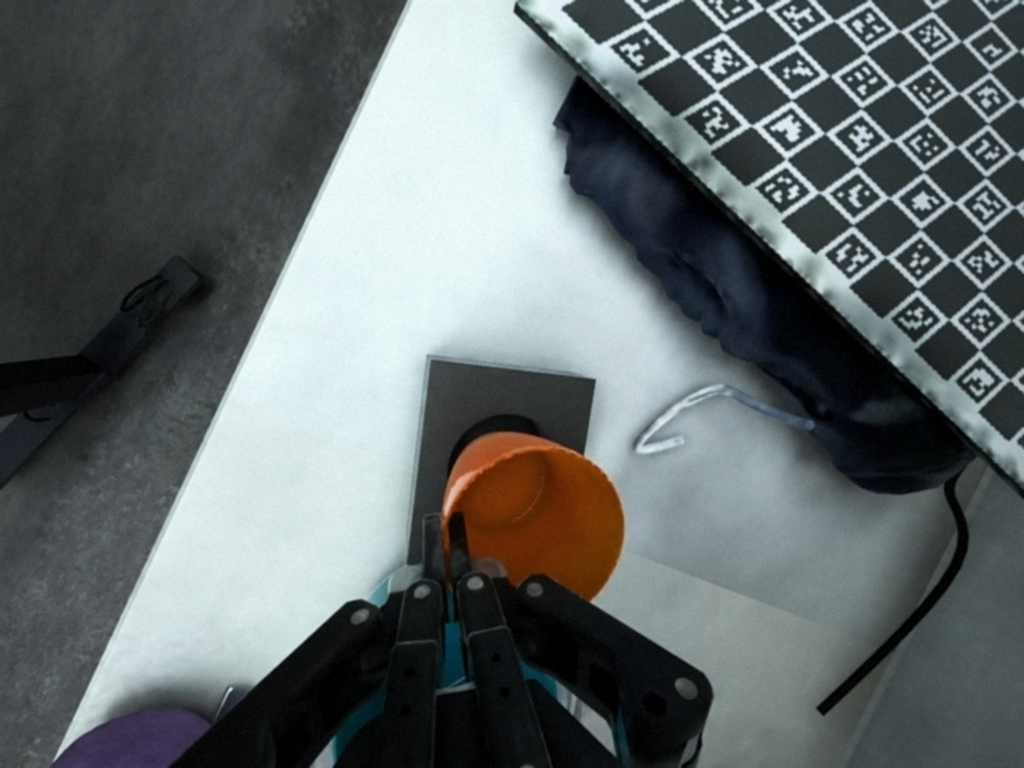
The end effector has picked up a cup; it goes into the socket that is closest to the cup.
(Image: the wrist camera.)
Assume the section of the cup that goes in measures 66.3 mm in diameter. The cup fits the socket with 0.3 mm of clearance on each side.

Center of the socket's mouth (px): (505, 470)
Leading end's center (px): (497, 475)
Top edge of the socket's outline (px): (505, 413)
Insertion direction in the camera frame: [-0.24, -0.14, 0.96]
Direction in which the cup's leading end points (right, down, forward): [-0.24, -0.14, 0.96]
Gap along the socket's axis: 1.4 mm
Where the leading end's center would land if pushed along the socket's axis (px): (497, 474)

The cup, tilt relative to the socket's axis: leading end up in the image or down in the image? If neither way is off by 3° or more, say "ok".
ok

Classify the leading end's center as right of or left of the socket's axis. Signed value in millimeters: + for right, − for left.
-4.8

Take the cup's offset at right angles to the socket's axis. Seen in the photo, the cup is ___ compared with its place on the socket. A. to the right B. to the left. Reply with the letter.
B

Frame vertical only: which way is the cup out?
Toward the bottom

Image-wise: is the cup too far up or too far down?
Too far down
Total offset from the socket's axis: 5.1 mm
